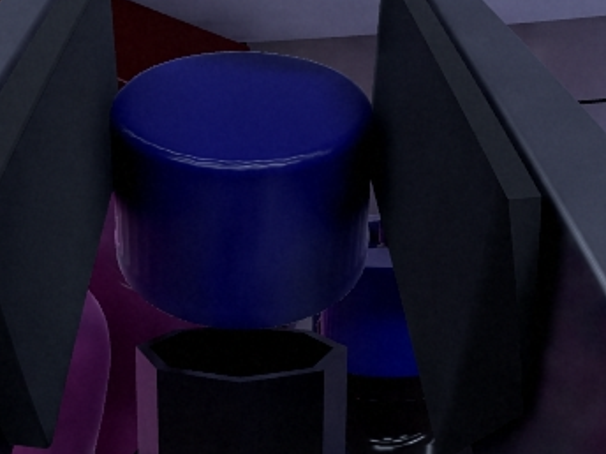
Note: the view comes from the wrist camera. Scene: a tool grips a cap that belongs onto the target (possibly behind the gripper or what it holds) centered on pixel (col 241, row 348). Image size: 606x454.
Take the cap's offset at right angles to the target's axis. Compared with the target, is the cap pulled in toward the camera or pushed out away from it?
Pushed out

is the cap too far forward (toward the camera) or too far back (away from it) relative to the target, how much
too far back, 3.9 mm

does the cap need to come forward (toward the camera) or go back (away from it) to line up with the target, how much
forward, 3.9 mm

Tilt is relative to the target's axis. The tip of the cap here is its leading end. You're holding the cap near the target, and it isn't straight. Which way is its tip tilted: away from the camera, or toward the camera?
away

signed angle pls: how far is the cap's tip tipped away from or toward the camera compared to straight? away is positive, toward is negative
+31°

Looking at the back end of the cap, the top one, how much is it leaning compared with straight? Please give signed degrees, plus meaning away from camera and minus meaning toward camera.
-31°
